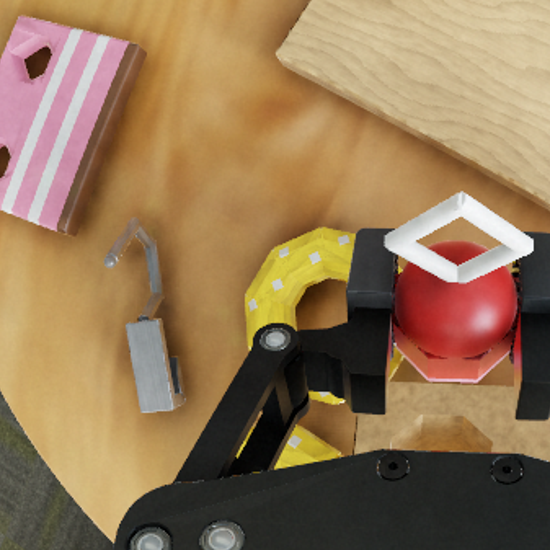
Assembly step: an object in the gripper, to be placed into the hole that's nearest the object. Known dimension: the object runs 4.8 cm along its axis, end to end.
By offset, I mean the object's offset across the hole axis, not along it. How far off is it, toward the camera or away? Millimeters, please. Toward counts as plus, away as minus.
-8.3 mm
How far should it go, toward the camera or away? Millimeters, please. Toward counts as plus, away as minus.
+8.3 mm
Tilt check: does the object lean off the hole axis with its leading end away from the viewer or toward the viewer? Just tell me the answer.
away
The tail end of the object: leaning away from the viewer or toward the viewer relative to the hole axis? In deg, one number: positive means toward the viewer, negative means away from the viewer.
16
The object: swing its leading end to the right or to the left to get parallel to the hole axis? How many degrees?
0°
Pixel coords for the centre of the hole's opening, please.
(441, 458)
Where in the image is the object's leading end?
(454, 328)
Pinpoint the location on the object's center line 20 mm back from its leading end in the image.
(456, 284)
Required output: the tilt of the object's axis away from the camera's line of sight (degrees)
22
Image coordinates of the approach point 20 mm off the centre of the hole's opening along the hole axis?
(445, 411)
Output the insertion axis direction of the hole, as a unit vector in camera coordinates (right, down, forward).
[0.00, 0.66, 0.75]
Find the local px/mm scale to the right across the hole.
4.5
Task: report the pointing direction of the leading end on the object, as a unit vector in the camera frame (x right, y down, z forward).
[0.04, 0.43, 0.90]
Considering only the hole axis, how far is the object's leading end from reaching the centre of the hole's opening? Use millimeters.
36.9 mm
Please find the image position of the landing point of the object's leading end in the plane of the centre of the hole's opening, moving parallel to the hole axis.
(446, 427)
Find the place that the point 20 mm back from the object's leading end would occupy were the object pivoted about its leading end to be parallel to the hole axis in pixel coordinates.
(459, 257)
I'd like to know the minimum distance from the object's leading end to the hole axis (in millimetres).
8.3
